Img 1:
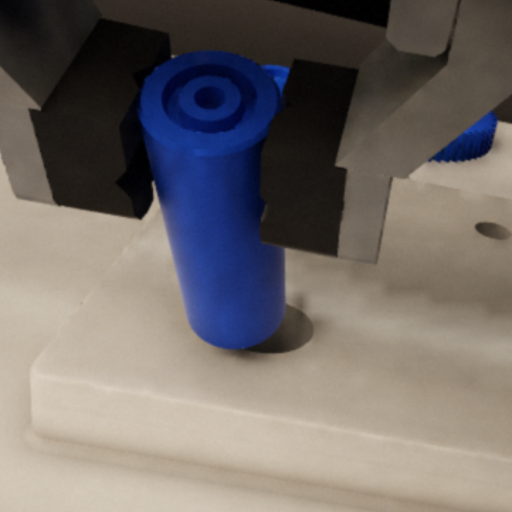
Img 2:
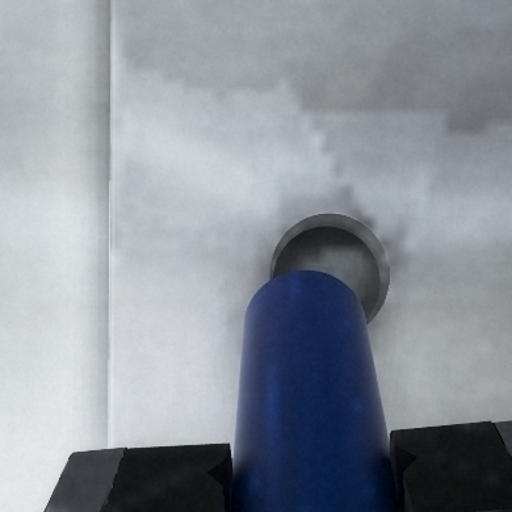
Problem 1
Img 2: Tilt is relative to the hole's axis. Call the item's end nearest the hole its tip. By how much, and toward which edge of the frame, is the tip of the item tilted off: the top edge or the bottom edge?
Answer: 30° toward the top edge
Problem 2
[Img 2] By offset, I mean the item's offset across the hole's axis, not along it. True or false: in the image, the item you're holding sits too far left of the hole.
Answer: True
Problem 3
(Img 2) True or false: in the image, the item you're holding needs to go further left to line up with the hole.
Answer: False
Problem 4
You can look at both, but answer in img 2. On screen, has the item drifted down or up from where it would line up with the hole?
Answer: Down
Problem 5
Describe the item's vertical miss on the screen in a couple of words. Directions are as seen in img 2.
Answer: Too far down
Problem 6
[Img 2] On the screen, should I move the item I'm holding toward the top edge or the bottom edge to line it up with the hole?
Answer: top
